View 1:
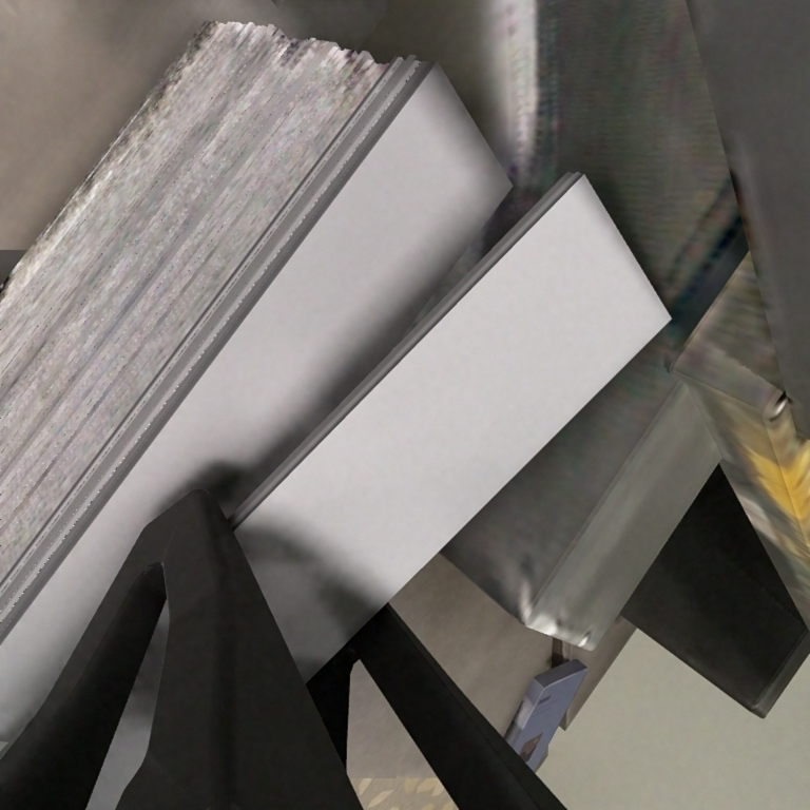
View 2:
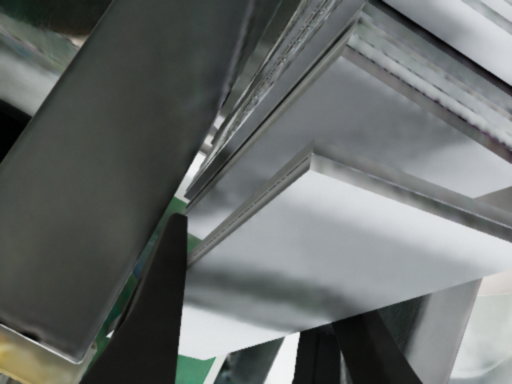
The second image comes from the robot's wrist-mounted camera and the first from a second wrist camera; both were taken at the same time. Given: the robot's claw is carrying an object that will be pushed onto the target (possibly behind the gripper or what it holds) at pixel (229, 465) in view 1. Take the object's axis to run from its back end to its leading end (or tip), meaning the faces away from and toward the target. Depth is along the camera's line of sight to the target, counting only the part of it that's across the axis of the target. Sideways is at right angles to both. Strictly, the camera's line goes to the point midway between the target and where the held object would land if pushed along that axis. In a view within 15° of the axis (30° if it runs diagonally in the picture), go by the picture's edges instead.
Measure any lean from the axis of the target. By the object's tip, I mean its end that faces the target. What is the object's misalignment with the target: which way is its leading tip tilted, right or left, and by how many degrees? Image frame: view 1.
Right, 12 degrees
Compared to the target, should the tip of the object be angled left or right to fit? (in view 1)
Left.
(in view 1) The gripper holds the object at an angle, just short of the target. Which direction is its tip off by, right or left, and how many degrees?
Right, 12 degrees
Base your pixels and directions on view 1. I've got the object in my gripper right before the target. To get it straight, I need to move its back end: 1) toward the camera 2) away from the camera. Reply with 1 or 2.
2
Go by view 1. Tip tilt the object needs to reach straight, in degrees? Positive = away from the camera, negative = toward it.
-11°
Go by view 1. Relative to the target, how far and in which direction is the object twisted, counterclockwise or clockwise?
It's twisted 3° clockwise.
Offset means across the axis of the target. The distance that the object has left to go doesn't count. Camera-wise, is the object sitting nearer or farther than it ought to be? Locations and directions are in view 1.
farther
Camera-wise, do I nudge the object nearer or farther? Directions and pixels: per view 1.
nearer
